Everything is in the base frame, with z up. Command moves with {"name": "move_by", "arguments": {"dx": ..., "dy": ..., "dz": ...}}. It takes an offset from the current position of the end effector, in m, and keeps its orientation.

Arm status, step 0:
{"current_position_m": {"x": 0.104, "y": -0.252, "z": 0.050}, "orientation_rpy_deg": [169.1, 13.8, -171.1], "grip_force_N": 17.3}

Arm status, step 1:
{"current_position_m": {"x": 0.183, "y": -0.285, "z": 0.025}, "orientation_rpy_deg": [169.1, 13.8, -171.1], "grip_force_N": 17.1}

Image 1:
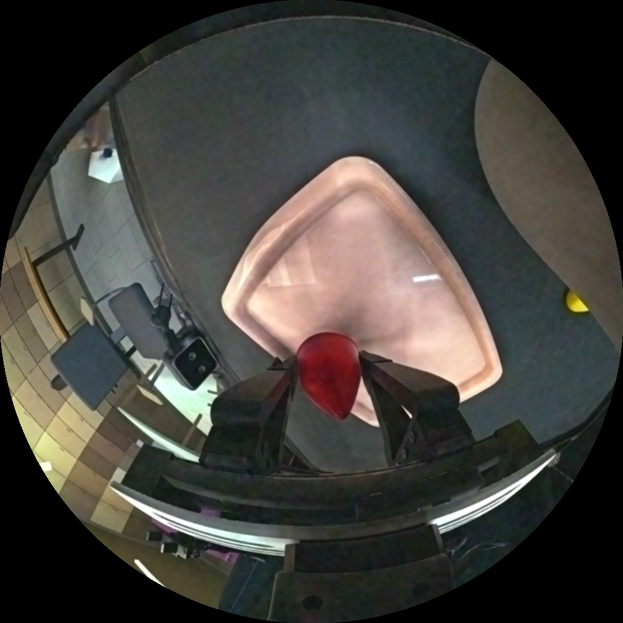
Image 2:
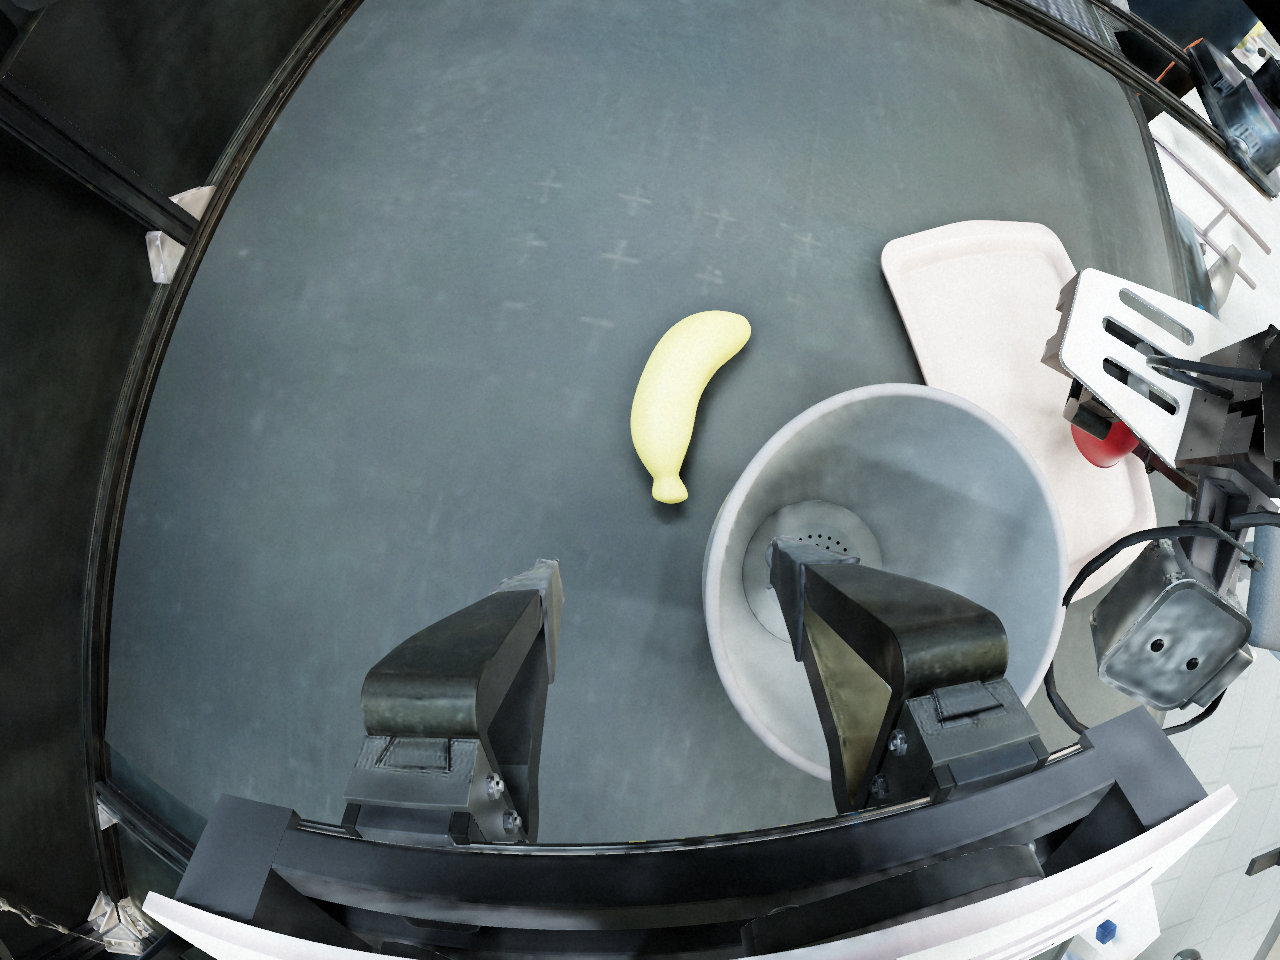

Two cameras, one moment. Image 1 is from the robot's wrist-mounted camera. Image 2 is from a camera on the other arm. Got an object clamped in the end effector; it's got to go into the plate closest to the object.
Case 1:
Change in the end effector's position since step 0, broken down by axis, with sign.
{"x": 0.079, "y": -0.033, "z": -0.025}
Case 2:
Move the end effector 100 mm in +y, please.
{"name": "move_by", "arguments": {"dx": 0.000, "dy": 0.100, "dz": 0.000}}
